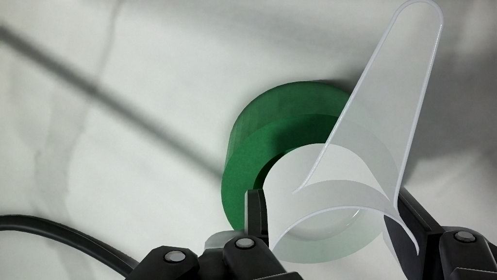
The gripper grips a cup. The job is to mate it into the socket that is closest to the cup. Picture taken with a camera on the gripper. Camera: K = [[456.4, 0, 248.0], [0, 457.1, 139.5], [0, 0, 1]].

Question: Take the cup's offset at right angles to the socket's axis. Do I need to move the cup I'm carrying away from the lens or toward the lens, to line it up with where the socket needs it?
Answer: I need to move it away from the lens.

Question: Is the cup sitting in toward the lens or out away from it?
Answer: in

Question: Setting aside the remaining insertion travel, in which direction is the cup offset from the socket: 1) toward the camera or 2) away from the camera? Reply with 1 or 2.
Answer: 1

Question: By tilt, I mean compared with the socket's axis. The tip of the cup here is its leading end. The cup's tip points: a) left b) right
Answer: a

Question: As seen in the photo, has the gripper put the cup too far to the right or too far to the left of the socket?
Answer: It has put it too far to the right.
